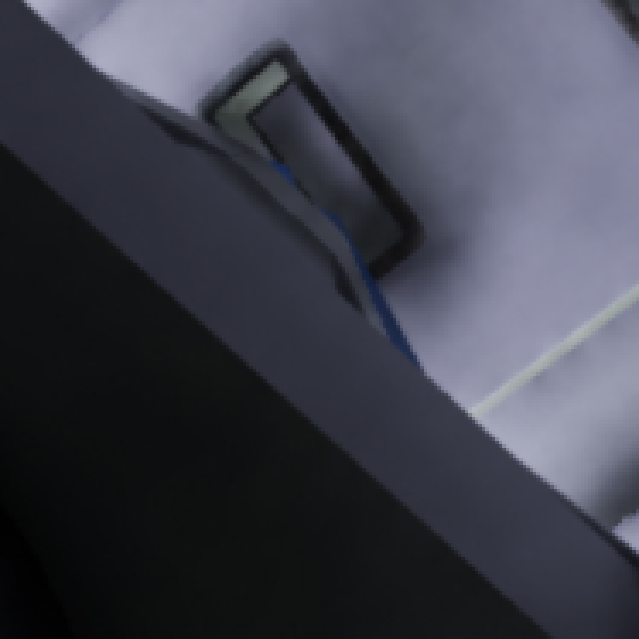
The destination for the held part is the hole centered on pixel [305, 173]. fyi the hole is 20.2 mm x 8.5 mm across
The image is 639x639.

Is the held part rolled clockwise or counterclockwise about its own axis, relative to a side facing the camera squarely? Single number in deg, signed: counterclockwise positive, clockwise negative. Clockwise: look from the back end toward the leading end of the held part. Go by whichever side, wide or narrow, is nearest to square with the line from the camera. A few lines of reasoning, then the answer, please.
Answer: Across its leading end, its midline runs from x=326, y=341 to x=384, y=297
Square to the camera, that would run from x=341, y=355 to x=369, y=284
So it's rolled about 35° clockwise
Answer: -35

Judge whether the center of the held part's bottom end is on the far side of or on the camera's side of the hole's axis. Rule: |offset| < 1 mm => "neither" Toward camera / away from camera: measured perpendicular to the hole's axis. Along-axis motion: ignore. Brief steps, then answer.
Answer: Leading end at x=355, y=319, hole at x=305, y=173
Gap along the axis ≈ 5.1 mm
Pushed straight in, it lands at x=375, y=315
Its miss has a component of 54.4 px towards the camera
Scale that way ≈ 10.57 px/mm
Offset = 54.4 / 10.57 = 5.1 mm
Answer: Camera's side

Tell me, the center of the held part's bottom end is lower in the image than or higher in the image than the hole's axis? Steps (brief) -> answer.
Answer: Leading end at x=355, y=319, hole at x=305, y=173
Gap along the axis ≈ 5.1 mm
Pushed straight in, it lands at x=375, y=315
Its miss has a component of 148.8 px down in the image
Scale that way ≈ 11.23 px/mm
Offset = 148.8 / 11.23 = 13.3 mm
Answer: Lower

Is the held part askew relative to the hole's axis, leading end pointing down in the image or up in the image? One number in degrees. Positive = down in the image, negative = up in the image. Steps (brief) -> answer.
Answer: Leading end at x=355, y=319
10 mm back along its center line: x=292, y=295
If it were straight, that would be at x=313, y=328
The difference has a component of 34.7 px up in the image
At about 12.08 px/mm, that's 34.7 / 12.08 = 2.9 mm
Its back end leans asin(2.9 / 10) = 17° that way, so its leading end points down in the image
Answer: 17

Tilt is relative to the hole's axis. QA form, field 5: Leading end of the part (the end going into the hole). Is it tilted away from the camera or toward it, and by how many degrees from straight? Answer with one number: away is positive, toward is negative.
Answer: -10°

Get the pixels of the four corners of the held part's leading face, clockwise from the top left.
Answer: x=284, y=260, x=339, y=216, x=430, y=382, x=371, y=427

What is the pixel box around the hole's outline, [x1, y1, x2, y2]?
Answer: [206, 55, 407, 292]

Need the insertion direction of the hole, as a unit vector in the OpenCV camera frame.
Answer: [0.44, -0.05, 0.90]

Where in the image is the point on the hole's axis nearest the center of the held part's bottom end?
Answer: x=283, y=174
